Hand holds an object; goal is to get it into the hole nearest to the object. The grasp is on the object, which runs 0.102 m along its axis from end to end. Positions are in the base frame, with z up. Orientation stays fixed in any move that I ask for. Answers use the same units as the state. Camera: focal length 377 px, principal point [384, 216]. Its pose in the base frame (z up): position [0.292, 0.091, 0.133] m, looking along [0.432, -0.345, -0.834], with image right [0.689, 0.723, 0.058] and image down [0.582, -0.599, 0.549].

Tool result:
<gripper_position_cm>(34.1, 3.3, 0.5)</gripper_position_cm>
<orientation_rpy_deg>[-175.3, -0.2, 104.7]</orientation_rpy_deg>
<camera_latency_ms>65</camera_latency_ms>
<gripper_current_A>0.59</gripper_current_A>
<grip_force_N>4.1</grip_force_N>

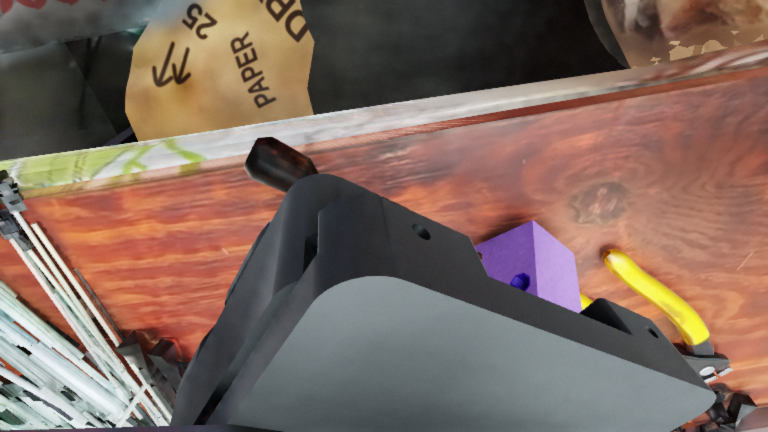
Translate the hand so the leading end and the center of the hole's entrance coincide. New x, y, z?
(36.9, 3.8, 0.4)
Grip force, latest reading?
4.1 N
